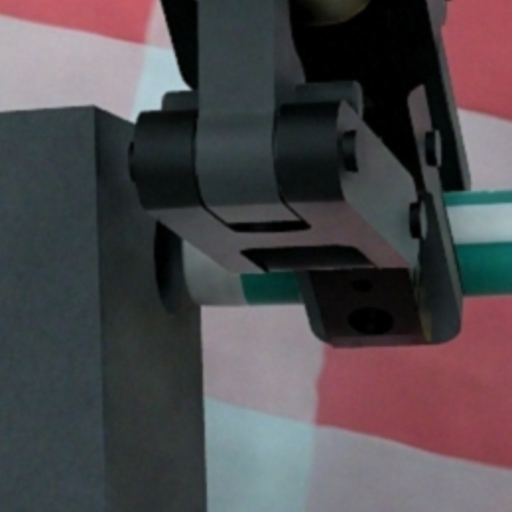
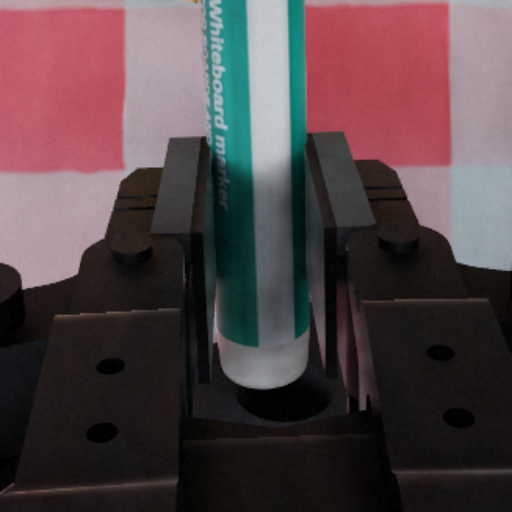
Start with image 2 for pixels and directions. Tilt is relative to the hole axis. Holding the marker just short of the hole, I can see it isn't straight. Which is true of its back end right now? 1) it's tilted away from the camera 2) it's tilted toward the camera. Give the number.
1
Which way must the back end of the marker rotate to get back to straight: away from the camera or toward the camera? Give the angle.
Toward the camera, 2°
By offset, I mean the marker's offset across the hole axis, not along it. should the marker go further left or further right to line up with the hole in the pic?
further right
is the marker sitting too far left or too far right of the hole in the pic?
too far left
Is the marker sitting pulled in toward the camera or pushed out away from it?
Pushed out away from the camera, 3.2 mm.
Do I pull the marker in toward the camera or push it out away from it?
Pull it in toward the camera, 3.2 mm.
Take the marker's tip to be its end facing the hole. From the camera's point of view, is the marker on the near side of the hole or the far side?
The far side.
